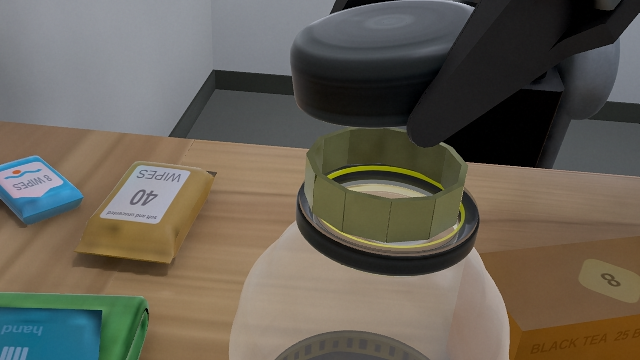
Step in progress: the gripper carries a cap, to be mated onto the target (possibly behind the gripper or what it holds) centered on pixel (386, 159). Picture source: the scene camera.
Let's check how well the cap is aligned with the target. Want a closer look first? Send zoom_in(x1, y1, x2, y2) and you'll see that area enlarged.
zoom_in(250, 0, 580, 330)
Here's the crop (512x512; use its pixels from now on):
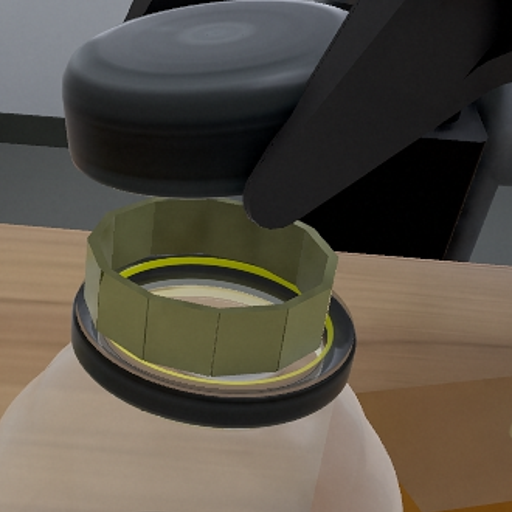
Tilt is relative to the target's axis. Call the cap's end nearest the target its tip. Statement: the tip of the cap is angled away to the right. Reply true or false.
true
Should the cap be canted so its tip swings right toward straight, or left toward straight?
Left
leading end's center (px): (223, 133)
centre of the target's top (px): (212, 247)
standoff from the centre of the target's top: 17 mm
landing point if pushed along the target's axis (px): (209, 247)
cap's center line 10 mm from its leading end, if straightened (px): (233, 59)
